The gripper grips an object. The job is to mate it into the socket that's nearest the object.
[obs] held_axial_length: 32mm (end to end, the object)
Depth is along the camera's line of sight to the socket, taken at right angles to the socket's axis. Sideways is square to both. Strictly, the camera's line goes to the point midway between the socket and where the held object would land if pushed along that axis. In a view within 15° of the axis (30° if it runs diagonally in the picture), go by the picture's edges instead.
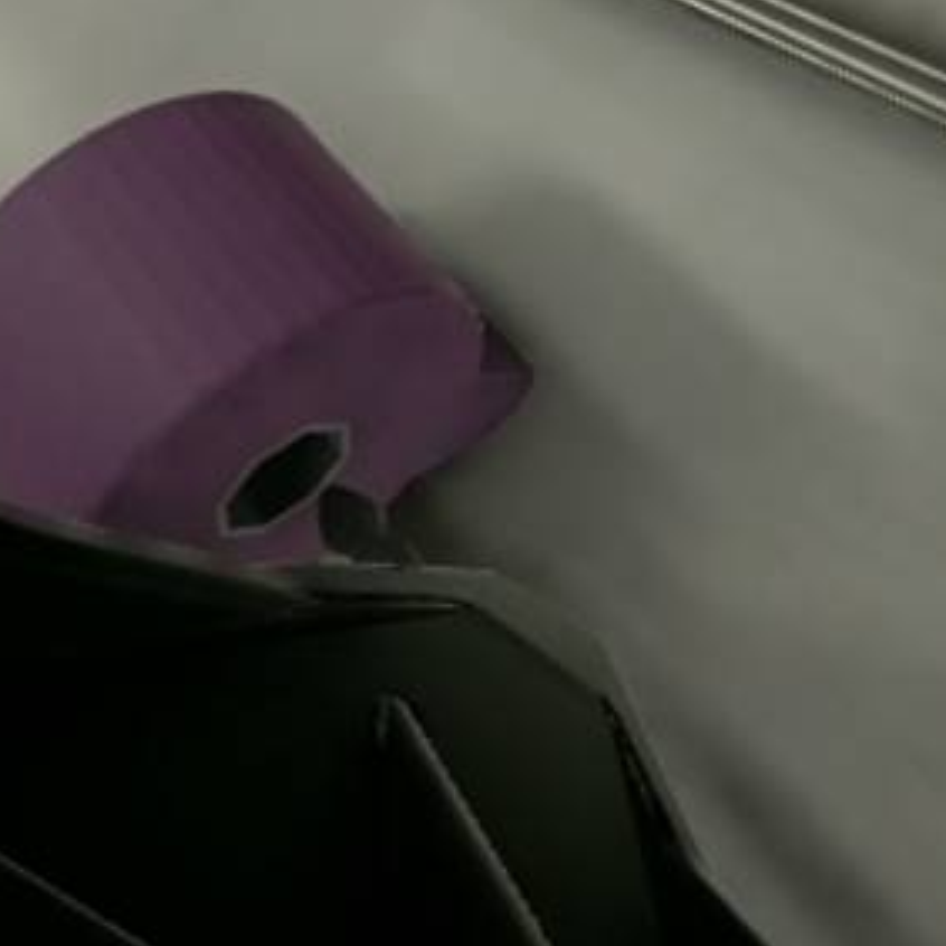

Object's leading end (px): (326, 490)
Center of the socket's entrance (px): (285, 480)
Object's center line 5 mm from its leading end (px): (358, 534)
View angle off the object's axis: 68 deg
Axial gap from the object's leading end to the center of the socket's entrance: 2 mm
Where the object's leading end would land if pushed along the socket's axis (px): (314, 475)
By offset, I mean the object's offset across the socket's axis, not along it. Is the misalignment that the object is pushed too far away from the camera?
Yes
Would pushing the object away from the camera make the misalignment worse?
Yes
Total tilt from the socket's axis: 1 deg
